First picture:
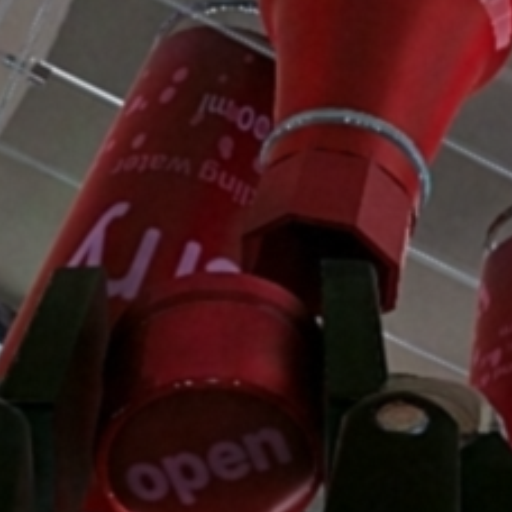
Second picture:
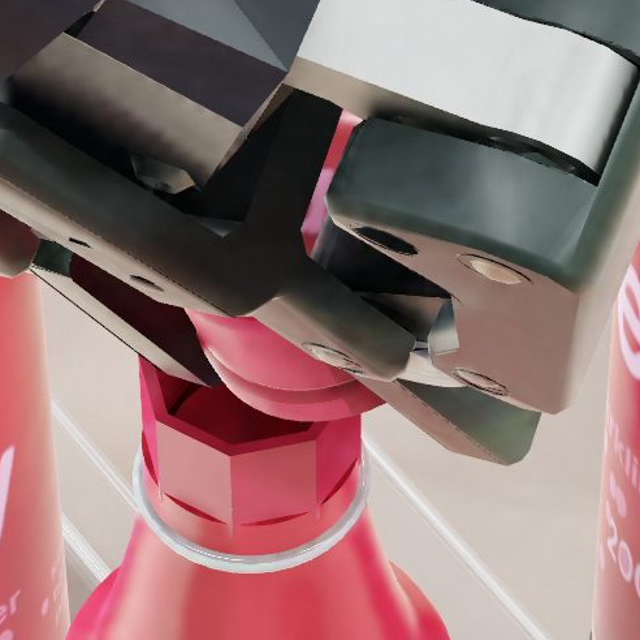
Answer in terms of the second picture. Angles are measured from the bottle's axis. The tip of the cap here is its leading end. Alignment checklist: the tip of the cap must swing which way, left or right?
left
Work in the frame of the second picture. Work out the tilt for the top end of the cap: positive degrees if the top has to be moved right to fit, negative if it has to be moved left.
+18°
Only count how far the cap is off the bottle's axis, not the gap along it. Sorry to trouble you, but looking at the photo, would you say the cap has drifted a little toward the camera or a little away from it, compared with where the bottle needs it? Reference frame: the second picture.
toward
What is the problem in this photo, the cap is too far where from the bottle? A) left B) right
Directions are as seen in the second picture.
B
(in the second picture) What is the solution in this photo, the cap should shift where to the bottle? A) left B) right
A
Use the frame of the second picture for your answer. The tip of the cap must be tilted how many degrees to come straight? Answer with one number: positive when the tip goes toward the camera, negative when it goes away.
+5°
